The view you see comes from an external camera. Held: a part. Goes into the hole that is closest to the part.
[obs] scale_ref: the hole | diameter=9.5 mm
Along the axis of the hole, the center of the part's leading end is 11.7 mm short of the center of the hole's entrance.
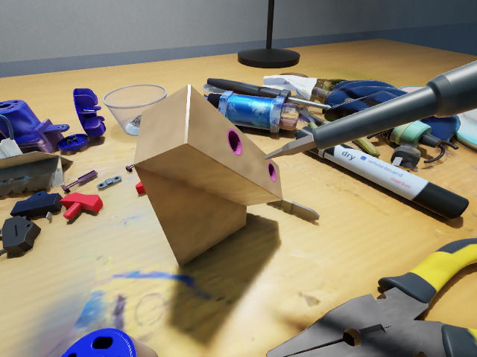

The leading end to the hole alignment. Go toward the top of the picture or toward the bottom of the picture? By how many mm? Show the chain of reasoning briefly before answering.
Leading end at [265, 157], hole at [235, 142]
Gap along the axis ≈ 11.7 mm
Pushed straight in, it lands at [237, 165]
Its miss has a component of 22.8 px toward the bottom of the picture
Scale that way ≈ 2.58 px/mm
Offset = 22.8 / 2.58 = 8.8 mm
Answer: up, 8.8 mm
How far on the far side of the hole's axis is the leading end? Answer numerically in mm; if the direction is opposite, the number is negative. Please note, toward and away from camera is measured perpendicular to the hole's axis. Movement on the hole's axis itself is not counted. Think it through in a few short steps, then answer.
Leading end at [265, 157], hole at [235, 142]
Gap along the axis ≈ 11.7 mm
Pushed straight in, it lands at [237, 165]
Its miss has a component of 5.3 px nearer to the camera
Scale that way ≈ 1.18 px/mm
Offset = 5.3 / 1.18 = 4.5 mm
Answer: -4.5
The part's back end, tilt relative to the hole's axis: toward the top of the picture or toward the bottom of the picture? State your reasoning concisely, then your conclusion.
Leading end at [265, 157]
50 mm back along its center line: [455, 92]
If it were straight, that would be at [457, 101]
The difference has a component of 9.0 px toward the top of the picture
At about 4.24 px/mm, that's 9.0 / 4.24 = 2.1 mm
Its back end leans asin(2.1 / 50) = 2° that way, so its leading end points toward the bottom of the picture
Answer: up
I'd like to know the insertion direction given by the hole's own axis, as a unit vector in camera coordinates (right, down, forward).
[-0.85, 0.22, 0.48]
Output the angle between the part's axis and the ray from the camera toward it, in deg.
70°
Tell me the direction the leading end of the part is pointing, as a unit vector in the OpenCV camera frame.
[-0.84, 0.26, 0.48]
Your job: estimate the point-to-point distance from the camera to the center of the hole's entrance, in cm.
8.2 cm
